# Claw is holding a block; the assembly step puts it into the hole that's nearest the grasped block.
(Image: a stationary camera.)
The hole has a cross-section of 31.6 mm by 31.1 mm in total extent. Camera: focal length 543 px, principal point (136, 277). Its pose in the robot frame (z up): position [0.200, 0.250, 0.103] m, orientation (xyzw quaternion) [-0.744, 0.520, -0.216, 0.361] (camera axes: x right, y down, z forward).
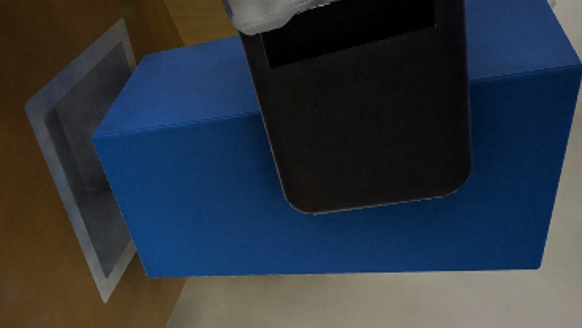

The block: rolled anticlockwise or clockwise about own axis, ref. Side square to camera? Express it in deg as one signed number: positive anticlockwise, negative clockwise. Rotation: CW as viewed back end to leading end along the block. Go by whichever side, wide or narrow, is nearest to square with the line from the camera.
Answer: +31
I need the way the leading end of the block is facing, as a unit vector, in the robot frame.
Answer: [-0.05, 0.97, -0.24]
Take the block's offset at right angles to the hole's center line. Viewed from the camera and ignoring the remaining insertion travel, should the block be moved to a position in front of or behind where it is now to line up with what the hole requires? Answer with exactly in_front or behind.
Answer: in_front
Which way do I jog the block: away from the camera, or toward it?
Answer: toward
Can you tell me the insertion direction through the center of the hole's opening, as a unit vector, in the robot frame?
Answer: [0.00, 0.98, -0.21]
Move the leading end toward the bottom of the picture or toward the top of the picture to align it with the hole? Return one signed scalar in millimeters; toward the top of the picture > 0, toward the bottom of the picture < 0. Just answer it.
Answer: +1.7
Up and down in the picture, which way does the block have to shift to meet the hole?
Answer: Up
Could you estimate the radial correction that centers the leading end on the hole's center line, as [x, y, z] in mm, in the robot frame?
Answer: [-2.7, 0.7, 3.1]
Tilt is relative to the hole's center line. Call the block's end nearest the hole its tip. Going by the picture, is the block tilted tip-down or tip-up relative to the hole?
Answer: tip-down
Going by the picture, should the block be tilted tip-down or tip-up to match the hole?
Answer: tip-up
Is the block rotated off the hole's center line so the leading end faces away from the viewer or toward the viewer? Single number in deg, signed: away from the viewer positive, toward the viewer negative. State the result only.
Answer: -2
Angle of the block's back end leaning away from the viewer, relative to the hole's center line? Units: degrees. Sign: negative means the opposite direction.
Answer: +2
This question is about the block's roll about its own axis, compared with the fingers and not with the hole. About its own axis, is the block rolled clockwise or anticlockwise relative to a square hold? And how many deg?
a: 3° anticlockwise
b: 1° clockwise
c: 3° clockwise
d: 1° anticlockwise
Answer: a
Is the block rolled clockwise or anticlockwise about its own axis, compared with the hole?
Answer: Anticlockwise
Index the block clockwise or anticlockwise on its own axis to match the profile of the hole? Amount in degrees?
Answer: Clockwise, 4°
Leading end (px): (145, 166)
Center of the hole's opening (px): (114, 159)
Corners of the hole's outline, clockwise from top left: (42, 116), (121, 40), (162, 187), (106, 280)
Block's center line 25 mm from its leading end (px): (282, 150)
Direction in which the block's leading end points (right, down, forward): [-0.91, 0.02, 0.42]
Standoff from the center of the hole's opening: 4.4 mm
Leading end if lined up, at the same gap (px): (135, 157)
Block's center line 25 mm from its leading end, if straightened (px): (281, 157)
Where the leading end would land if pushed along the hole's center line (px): (124, 167)
